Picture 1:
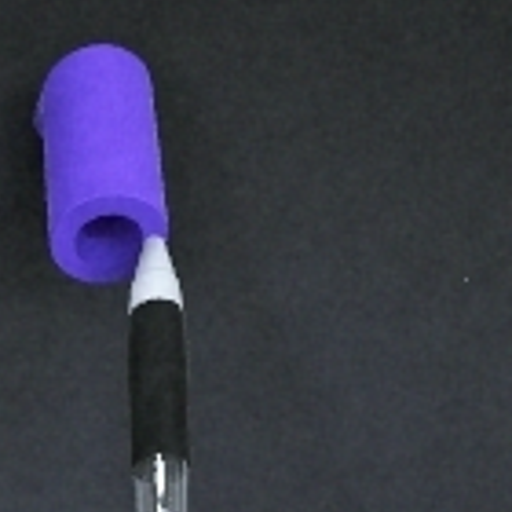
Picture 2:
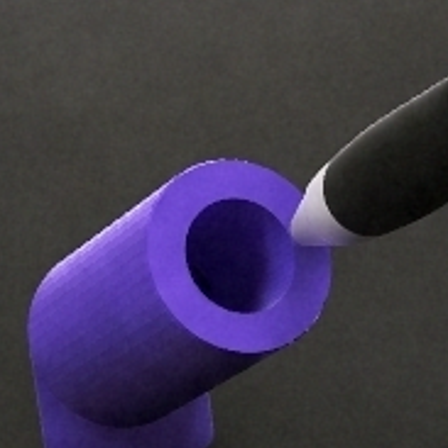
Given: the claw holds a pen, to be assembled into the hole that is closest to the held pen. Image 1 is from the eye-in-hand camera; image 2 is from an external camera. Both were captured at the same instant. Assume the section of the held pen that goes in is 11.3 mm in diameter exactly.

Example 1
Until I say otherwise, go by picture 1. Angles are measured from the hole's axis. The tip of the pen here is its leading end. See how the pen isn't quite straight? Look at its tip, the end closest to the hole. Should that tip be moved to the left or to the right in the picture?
Left

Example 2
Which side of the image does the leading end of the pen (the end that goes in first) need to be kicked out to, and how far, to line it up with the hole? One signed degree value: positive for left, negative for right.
3.4°
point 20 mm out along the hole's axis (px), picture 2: (311, 209)
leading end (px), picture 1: (153, 241)
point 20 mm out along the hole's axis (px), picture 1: (115, 321)
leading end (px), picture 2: (305, 230)
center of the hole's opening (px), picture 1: (108, 241)

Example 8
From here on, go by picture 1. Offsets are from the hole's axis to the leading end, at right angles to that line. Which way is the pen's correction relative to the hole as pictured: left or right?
Left

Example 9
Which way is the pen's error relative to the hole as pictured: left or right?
Right

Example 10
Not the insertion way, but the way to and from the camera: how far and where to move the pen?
2 mm closer to the camera

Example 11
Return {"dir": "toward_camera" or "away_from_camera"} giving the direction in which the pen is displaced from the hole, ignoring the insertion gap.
{"dir": "away_from_camera"}
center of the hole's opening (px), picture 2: (240, 255)
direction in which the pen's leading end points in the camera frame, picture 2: [-0.33, 0.21, 0.92]
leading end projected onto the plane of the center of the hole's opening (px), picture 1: (153, 241)
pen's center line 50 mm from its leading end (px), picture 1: (160, 454)
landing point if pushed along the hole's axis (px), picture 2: (304, 230)
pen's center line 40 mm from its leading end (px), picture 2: (443, 142)
